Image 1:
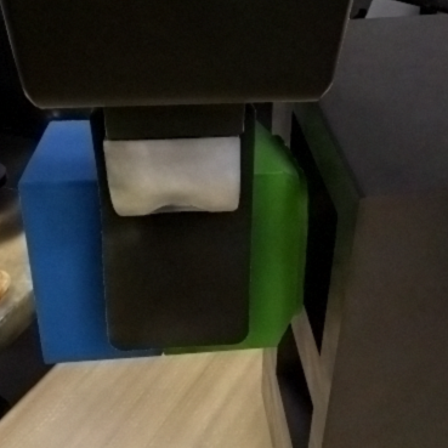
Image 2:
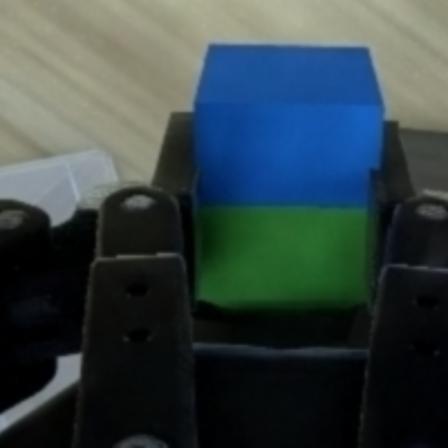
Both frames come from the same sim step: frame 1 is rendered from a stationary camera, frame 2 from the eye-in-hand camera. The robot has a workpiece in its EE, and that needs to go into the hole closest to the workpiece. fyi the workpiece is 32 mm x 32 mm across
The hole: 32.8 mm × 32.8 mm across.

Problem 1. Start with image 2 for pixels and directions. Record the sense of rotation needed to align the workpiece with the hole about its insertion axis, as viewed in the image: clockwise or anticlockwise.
clockwise
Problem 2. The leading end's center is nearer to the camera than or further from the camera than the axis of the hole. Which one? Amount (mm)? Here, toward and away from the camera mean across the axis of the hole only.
2 mm nearer
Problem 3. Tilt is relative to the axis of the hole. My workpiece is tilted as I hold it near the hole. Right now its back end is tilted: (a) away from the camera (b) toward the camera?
b
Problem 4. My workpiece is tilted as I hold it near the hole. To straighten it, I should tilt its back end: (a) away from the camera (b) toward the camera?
a
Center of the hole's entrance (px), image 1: (305, 230)
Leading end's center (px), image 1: (289, 221)
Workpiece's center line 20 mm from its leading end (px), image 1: (180, 226)
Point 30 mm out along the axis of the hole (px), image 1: (142, 244)
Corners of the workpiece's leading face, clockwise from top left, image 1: (278, 129), (311, 180), (302, 324), (273, 251)
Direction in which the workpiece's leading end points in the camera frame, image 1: [0.99, -0.05, 0.10]
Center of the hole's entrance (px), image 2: (282, 284)
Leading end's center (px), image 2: (284, 276)
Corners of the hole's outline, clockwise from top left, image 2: (228, 238), (373, 257), (347, 342), (177, 316)
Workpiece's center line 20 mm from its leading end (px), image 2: (286, 186)
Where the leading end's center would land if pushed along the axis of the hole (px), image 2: (283, 289)
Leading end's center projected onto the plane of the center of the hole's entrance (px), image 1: (305, 220)
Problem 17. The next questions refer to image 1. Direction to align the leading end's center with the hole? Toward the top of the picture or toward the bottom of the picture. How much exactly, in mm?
2 mm down
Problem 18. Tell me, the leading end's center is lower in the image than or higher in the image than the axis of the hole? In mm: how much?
2 mm higher
